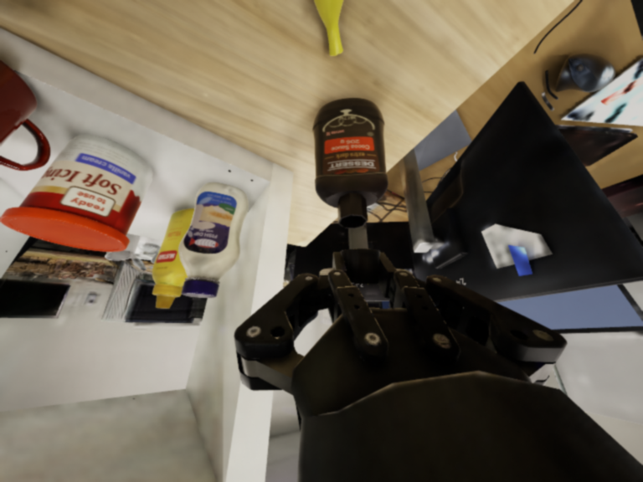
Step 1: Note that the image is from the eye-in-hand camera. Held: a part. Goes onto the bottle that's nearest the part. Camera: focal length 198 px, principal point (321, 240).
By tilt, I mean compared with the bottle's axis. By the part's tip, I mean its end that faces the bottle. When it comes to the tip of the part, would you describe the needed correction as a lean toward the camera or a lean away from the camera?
Away
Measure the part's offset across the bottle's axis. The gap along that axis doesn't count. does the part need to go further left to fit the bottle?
yes
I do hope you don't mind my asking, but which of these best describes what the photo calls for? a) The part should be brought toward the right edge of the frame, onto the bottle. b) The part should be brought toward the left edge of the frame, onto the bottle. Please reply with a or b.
b
